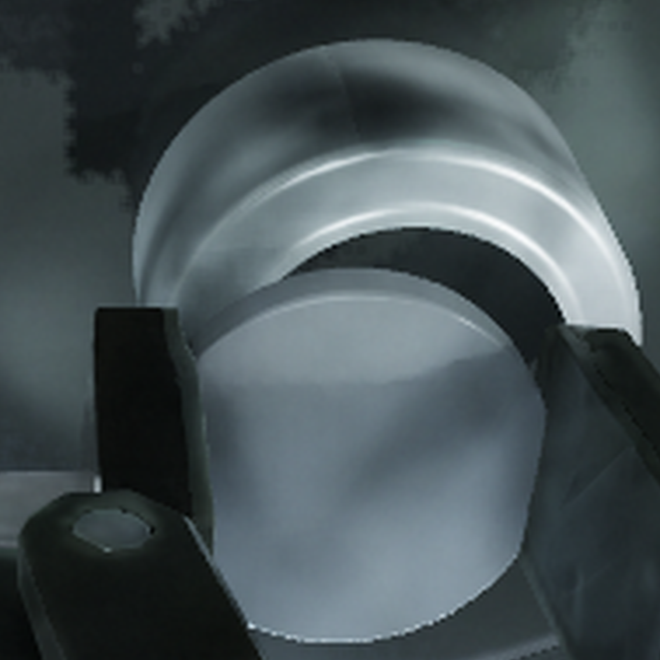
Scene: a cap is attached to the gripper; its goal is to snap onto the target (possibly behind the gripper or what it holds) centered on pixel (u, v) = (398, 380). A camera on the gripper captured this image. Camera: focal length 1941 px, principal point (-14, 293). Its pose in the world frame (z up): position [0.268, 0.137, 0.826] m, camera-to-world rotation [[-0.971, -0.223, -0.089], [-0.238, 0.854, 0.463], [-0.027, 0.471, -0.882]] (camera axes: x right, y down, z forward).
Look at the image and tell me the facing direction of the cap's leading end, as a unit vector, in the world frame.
[0.00, 0.06, -1.00]

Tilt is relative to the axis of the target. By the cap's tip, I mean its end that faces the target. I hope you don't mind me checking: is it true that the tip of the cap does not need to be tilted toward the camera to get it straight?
No

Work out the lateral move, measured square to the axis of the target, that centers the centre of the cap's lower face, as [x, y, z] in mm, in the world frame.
[-5.6, -3.5, 0.0]

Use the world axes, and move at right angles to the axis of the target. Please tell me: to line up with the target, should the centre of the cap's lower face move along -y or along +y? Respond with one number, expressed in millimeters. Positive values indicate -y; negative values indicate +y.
3

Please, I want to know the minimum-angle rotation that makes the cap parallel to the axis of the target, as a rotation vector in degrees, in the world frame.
[-4, 0, 0]
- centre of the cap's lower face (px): (339, 444)
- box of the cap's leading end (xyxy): [142, 264, 538, 609]
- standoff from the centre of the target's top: 8 mm
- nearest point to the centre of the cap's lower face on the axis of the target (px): (413, 425)
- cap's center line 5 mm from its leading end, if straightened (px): (347, 475)
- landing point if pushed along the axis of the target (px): (327, 398)
